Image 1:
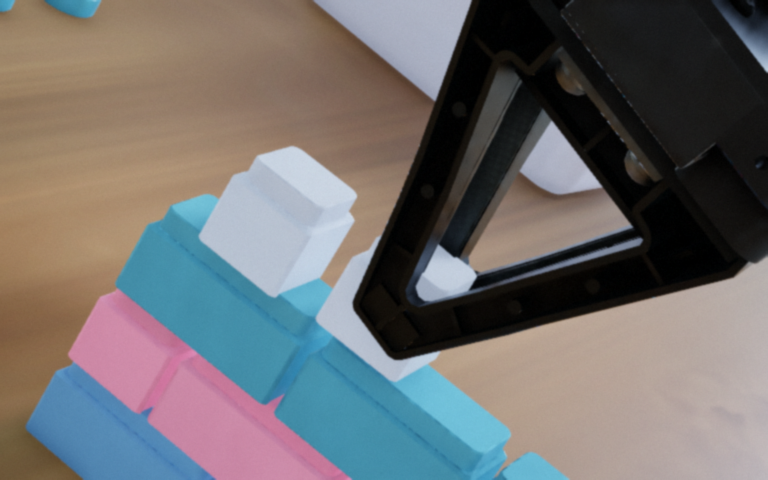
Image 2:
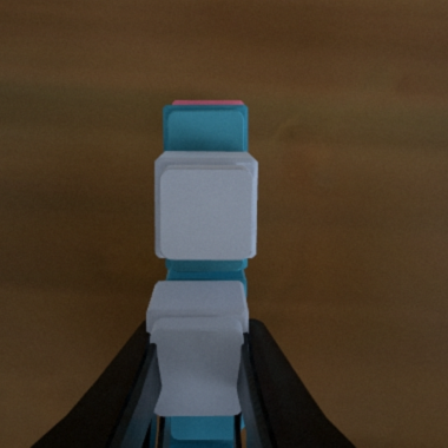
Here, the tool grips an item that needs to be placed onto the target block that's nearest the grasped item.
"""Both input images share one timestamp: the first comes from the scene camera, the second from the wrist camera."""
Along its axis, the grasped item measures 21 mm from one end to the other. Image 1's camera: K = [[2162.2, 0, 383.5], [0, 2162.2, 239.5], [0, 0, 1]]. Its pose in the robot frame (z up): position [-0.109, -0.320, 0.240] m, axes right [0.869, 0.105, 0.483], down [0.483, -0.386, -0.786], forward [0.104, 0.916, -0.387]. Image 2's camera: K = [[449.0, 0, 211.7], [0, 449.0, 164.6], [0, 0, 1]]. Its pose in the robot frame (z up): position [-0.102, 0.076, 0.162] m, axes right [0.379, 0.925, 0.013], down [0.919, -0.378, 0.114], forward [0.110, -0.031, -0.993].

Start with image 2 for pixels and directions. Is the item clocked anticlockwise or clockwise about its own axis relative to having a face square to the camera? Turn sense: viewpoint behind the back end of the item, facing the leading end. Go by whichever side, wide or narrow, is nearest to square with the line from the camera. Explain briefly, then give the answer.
Across its leading end, its midline runs from (156, 322) to (242, 321)
Square to the camera, that would run from (156, 319) to (242, 324)
So it's rolled about 3° anticlockwise
=> anticlockwise
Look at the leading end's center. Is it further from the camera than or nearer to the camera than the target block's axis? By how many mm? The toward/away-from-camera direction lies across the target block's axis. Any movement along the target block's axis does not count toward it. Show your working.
Image 2: leading end at (199, 322), target block at (205, 368)
Image 1: leading end at (375, 340), target block at (423, 384)
Let g be the gap along the axis, d the offset away from image 2's camera, and s the offset to the right in image 2
s ≈ -1.6 mm
In image 2 it looks -9.7 mm out along the axis: 0.51 g + 0.86 d + 0.01 s = -9.7
In image 1 it looks 2.2 mm out along the axis: 0.9 g - 0.1 d + 0.42 s = 2.2
Solving: g = 1.8 mm, d = -12.3 mm
=> nearer, 12.3 mm
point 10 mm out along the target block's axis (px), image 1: (448, 344)
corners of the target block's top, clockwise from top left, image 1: (328, 334), (368, 316), (516, 432), (480, 456)
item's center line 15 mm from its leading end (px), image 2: (197, 357)
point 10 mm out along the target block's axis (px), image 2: (205, 394)
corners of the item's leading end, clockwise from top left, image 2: (155, 280), (243, 280), (242, 362), (157, 363)
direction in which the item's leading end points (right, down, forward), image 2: [0.00, -0.12, 0.99]
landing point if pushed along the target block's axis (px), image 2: (199, 318)
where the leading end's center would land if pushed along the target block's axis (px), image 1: (371, 347)
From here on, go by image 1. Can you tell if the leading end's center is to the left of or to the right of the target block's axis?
left
